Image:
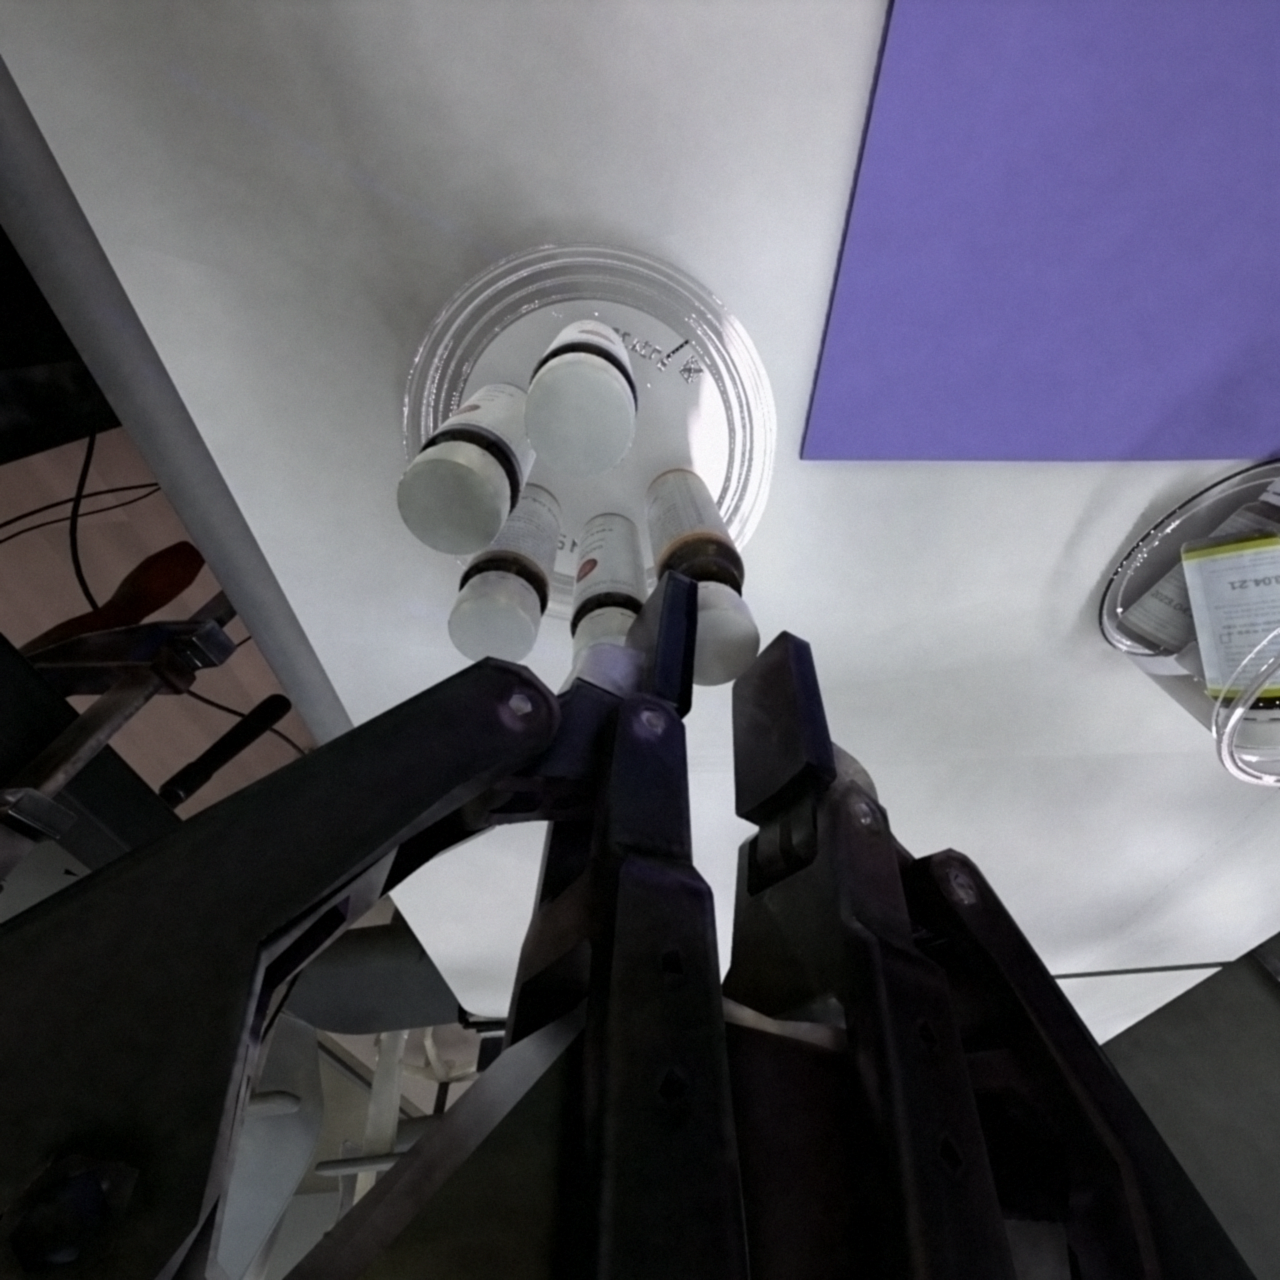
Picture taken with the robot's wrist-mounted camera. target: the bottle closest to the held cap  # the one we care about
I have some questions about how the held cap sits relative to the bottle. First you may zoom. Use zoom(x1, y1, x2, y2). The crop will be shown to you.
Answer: zoom(630, 540, 770, 680)
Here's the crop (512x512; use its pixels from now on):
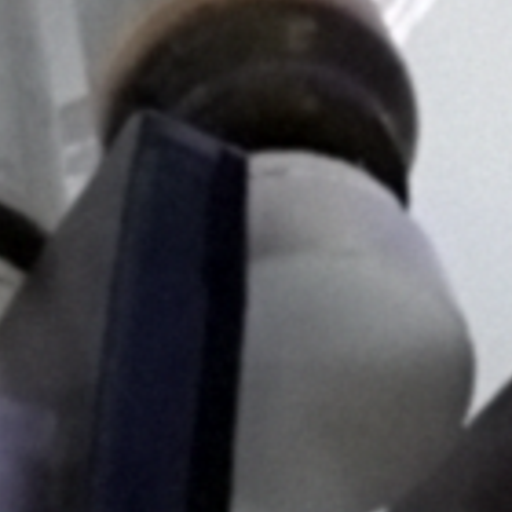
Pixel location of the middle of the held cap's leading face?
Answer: (269, 290)
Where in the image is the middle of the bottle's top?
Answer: (281, 213)
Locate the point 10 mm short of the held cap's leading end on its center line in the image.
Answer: (296, 369)
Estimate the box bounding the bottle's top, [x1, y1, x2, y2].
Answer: [153, 99, 411, 317]
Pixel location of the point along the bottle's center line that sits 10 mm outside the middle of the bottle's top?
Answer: (306, 292)
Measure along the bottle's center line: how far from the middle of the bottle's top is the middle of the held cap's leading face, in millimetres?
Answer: 8.5 mm
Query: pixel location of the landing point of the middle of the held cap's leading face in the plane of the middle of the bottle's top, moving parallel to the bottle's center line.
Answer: (250, 223)
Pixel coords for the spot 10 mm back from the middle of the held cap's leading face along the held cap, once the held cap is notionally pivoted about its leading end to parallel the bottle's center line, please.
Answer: (294, 379)
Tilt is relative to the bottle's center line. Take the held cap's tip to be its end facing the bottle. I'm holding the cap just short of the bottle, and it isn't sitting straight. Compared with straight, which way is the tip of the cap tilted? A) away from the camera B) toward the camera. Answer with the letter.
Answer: A
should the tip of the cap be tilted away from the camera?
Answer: no
